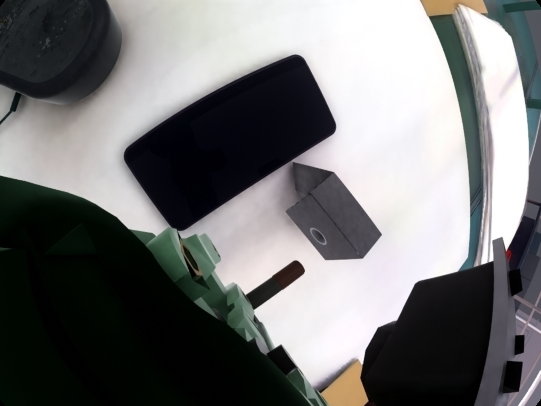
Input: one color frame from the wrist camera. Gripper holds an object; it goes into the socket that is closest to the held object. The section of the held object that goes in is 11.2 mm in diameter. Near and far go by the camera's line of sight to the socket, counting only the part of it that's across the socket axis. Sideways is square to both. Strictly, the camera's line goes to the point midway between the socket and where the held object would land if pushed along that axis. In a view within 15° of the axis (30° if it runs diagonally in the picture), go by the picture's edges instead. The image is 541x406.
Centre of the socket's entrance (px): (318, 236)
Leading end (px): (300, 266)
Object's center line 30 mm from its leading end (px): (263, 292)
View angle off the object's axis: 68 deg
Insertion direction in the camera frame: [0.74, -0.59, 0.33]
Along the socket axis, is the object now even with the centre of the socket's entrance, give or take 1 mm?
No
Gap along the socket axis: 2.70 cm
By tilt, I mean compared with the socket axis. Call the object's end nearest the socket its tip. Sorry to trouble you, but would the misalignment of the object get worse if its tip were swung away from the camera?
Yes
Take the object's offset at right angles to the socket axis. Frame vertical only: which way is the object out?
Toward the bottom
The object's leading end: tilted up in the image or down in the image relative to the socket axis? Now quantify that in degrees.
Down, 6 deg
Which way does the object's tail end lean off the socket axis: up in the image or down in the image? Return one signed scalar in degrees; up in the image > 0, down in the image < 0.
6
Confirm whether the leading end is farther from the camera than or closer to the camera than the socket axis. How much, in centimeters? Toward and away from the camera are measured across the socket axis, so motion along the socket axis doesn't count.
Closer, 0.73 cm
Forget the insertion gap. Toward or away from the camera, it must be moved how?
Away from the camera
